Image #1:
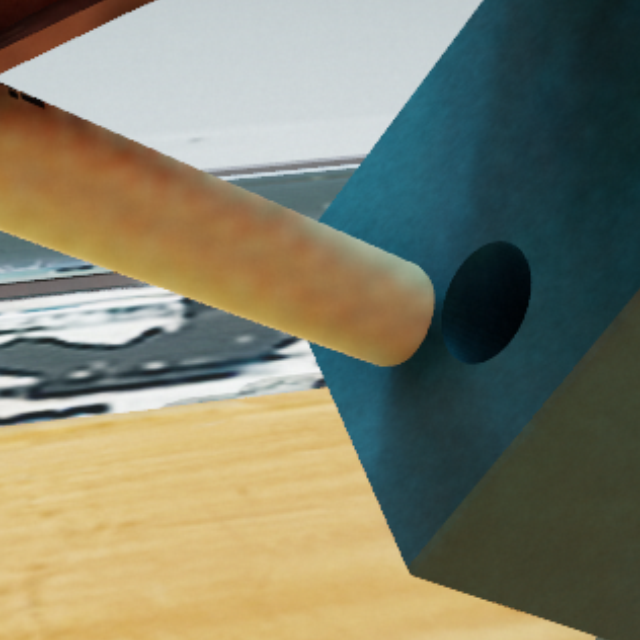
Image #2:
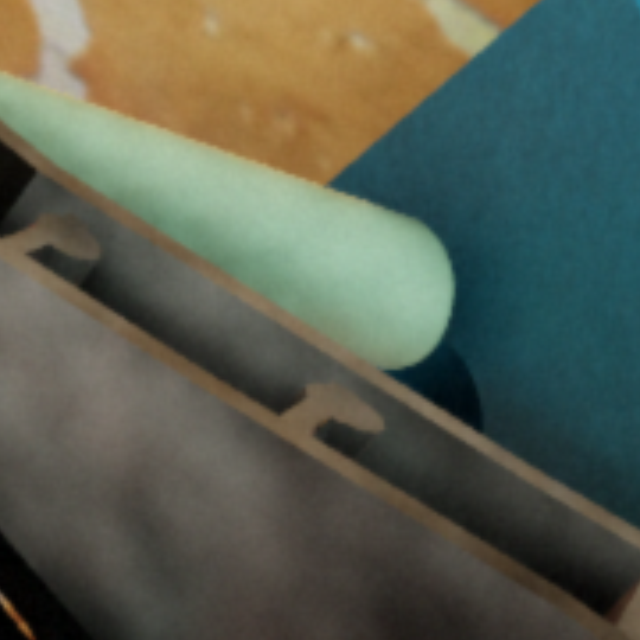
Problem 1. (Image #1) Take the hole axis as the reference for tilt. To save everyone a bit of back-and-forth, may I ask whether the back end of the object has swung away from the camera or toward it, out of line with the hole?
Away
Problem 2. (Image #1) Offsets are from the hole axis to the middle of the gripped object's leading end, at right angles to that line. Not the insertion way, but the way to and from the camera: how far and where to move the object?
6.4 mm closer to the camera
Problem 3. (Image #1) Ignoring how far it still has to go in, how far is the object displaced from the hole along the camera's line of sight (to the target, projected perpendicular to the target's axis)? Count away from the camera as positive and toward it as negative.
+6.4 mm
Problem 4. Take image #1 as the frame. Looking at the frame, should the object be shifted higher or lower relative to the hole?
Higher
